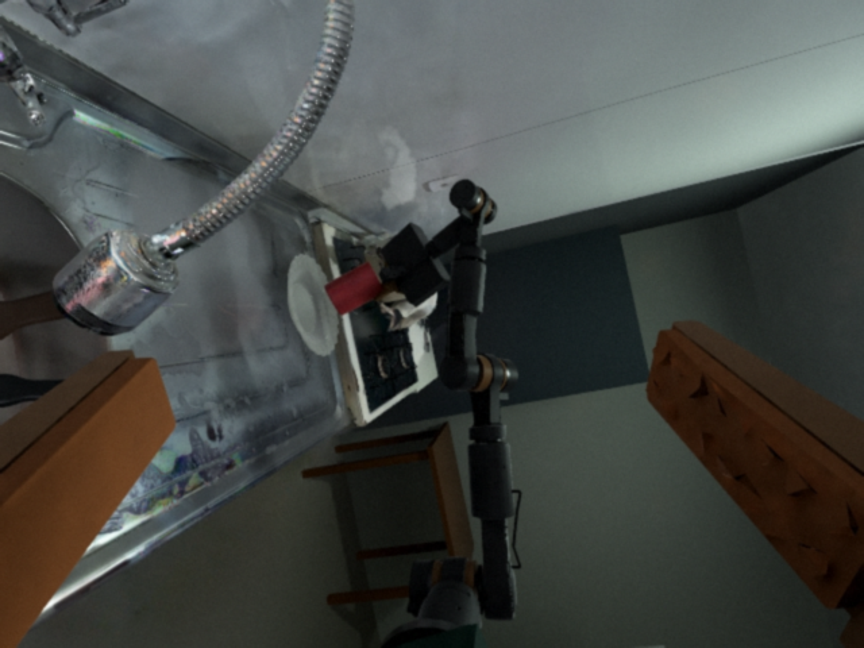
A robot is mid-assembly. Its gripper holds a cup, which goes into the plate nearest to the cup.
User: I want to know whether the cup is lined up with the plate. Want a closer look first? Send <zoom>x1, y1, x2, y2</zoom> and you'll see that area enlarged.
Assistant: <zoom>240, 220, 420, 400</zoom>
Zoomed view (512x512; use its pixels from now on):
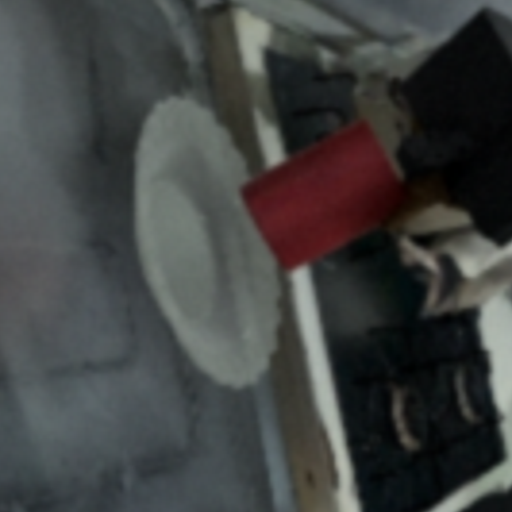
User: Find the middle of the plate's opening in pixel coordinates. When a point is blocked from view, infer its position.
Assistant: (215, 242)
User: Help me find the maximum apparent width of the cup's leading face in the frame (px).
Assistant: 99 px
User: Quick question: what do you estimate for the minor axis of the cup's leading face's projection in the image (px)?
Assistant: 11 px
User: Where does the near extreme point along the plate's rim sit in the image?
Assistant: (152, 256)
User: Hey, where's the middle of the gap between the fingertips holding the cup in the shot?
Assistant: (383, 220)
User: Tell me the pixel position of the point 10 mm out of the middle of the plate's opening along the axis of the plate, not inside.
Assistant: (227, 239)
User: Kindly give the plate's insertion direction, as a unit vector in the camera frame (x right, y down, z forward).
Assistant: [-0.96, 0.20, 0.18]
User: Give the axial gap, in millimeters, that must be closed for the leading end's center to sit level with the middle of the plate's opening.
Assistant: Hard to tell at this size: probably 23 to 124 mm. A closer look would help.
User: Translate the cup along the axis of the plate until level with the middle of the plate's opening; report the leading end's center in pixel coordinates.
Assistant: (221, 239)
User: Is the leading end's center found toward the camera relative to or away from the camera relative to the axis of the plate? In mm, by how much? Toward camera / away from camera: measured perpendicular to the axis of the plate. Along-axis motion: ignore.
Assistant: Unclear from this view: somewhere between 1.0 mm away and 30.0 mm away. I'd look again from closer, or from another side.
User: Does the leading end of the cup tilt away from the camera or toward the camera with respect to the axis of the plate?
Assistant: toward
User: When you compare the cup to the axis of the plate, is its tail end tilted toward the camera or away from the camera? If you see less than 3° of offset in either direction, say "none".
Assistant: away
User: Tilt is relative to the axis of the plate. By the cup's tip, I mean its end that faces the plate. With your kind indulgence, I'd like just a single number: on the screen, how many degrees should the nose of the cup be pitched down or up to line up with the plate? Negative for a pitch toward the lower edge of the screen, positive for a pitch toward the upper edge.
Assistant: +16°
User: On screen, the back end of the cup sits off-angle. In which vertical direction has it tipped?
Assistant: Up
